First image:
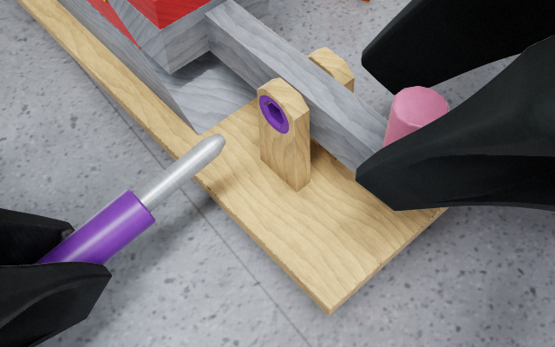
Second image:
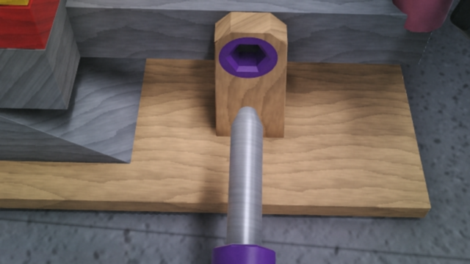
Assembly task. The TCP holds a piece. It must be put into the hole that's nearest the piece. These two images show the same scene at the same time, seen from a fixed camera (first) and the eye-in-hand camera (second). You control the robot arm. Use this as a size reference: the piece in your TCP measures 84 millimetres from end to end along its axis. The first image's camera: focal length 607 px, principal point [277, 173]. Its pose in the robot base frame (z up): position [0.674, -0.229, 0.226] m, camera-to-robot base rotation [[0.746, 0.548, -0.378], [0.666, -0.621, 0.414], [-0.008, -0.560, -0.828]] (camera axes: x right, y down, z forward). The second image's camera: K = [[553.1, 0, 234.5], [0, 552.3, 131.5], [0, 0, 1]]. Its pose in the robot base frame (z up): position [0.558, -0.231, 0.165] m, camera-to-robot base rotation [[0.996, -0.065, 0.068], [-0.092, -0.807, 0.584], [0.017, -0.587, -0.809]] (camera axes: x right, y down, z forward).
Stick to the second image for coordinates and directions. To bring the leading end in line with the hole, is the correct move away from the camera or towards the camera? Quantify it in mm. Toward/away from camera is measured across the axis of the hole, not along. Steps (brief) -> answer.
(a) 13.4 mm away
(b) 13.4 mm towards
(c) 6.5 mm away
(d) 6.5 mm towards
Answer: The second image: leading end at [247, 109], hole at [248, 57]
The first image: leading end at [222, 137], hole at [274, 114]
Let g be the gap along the axis, d the offset away from the second image's camera, and s the offset to the right in the second image
s ≈ -0.1 mm
In the second image it looks 13.0 mm out along the axis: 0.73 g + 0.69 d = 13.0
In the first image it looks -3.7 mm across the axis (down is positive): 0.56 d + 0.83 s = -3.7
Solving: g = 23.9 mm, d = -6.5 mm
Answer: c
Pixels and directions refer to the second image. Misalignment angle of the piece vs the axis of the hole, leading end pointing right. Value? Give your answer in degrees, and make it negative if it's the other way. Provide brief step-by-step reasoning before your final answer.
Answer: Leading end at [247, 109]
30 mm back along its center line: [244, 224]
If it were straight, that would be at [246, 216]
The difference has a component of 2.5 px left
At about 4.43 px/mm, that's 2.5 / 4.43 = 0.6 mm
Its rear end leans asin(0.6 / 30) = 1° that way, so its leading end points right
Answer: 1
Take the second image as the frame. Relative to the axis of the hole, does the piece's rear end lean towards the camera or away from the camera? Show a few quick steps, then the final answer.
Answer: Leading end at [247, 109]
30 mm back along its center line: [244, 224]
If it were straight, that would be at [246, 216]
The difference has a component of 10.6 px away from the camera
At about 2.01 px/mm, that's 10.6 / 2.01 = 5.3 mm
Its rear end leans asin(5.3 / 30) = 10° that way, so its leading end points towards the camera
Answer: away
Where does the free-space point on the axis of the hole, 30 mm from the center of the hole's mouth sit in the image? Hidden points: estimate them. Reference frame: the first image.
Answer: [212, 158]
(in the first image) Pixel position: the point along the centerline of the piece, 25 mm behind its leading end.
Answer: [167, 183]
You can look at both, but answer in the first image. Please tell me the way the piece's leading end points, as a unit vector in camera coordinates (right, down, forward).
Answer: [0.74, -0.64, 0.21]
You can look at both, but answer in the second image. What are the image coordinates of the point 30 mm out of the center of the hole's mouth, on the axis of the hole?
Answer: [247, 143]
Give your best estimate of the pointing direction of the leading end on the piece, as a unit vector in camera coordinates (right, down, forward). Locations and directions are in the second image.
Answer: [0.04, -0.90, 0.43]
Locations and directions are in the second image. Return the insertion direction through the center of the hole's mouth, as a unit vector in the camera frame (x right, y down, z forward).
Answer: [0.02, -0.81, 0.58]
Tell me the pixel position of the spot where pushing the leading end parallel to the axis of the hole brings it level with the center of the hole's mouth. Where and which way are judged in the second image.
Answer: [248, 41]
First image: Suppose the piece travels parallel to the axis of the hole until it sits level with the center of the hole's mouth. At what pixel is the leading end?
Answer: [273, 102]
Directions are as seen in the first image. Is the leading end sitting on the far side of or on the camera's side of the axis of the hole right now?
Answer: camera's side
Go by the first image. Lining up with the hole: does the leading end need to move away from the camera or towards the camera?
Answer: away
